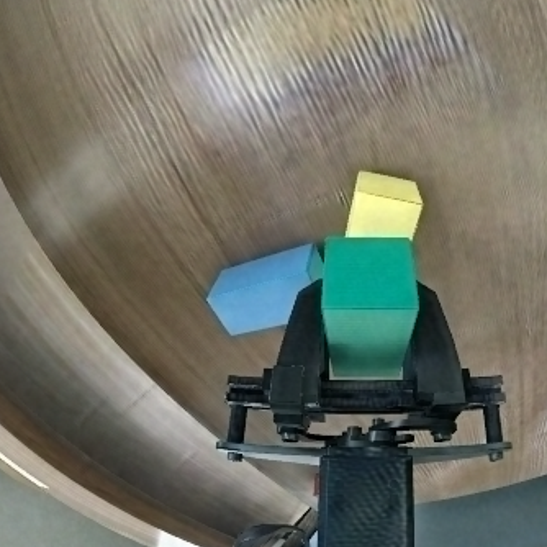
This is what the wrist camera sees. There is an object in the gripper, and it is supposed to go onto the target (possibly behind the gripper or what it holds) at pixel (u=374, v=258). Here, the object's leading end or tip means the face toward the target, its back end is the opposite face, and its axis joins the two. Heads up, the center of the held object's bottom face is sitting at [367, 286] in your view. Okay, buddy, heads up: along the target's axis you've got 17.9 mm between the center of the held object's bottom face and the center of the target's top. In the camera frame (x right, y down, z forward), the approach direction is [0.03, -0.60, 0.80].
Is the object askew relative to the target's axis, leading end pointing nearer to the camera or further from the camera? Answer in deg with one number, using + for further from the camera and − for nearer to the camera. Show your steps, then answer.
If it were straight, the object would be seen about 37° from end-on
It's seen about 55° from end-on
Its back end leans 55 - 37 = 18° further from the camera, so its leading end points nearer to the camera
=> -18
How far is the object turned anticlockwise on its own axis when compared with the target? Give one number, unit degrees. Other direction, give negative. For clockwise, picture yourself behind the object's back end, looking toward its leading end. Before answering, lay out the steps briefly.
Across its leading end, its midline runs from [331, 286] to [402, 286]
Matched to the target, that would run from [331, 282] to [401, 290]
So it's rolled about 11° anticlockwise
=> 11
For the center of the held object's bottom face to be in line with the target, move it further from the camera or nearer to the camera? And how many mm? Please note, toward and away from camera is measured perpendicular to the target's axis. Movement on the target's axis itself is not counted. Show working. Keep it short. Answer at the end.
Leading end at [367, 286], target at [374, 258]
Gap along the axis ≈ 17.9 mm
Pushed straight on, it lands at [366, 262]
Its miss has a component of 3.6 px further from the camera
Scale that way ≈ 1.87 px/mm
Offset = 3.6 / 1.87 = 1.9 mm
=> 1.9 mm nearer
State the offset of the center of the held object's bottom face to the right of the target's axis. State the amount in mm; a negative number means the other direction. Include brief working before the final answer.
Leading end at [367, 286], target at [374, 258]
Gap along the axis ≈ 17.9 mm
Pushed straight on, it lands at [366, 262]
Its miss has a component of 8.2 px to the left
Scale that way ≈ 2.22 px/mm
Offset = 8.2 / 2.22 = 3.7 mm
=> -3.7
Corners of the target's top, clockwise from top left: [356, 189], [425, 203], [389, 314], [332, 305]
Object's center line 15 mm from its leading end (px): [367, 318]
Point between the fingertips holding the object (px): [367, 295]
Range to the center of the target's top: 15.5 cm
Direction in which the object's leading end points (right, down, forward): [0.02, -0.82, 0.57]
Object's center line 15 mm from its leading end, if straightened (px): [367, 310]
